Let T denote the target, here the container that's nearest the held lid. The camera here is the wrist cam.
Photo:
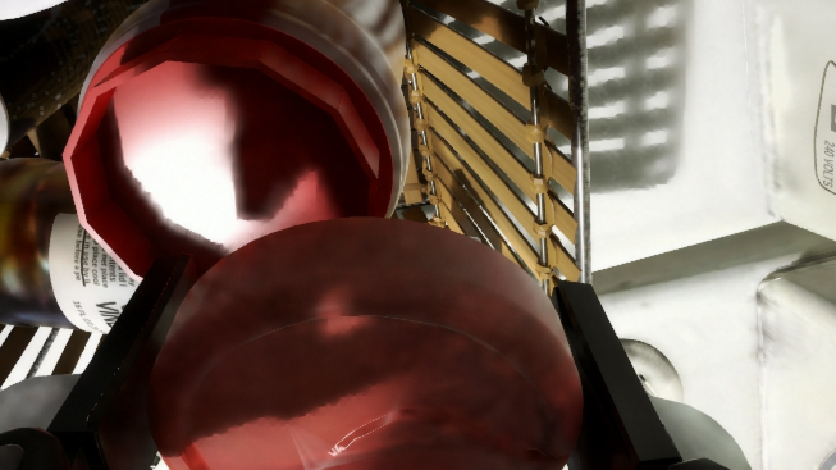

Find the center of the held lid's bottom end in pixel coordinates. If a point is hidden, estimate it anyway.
[369, 374]

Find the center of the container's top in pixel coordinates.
[224, 202]

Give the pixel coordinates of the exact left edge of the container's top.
[64, 164]

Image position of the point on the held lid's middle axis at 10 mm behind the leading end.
[367, 427]

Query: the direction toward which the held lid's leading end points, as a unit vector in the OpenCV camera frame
[-0.01, -0.54, 0.84]

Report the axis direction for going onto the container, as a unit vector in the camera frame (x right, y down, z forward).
[0.01, -0.53, 0.85]

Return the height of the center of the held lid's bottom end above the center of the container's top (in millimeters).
25.2 mm

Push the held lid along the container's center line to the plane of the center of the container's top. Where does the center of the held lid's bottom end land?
[375, 275]

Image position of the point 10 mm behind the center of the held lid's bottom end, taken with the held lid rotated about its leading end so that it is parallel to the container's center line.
[365, 426]

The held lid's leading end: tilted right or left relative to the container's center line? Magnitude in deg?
left, 1°

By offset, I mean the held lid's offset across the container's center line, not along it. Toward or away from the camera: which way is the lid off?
Away from the camera

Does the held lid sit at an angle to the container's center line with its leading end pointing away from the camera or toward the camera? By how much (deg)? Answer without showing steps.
0°
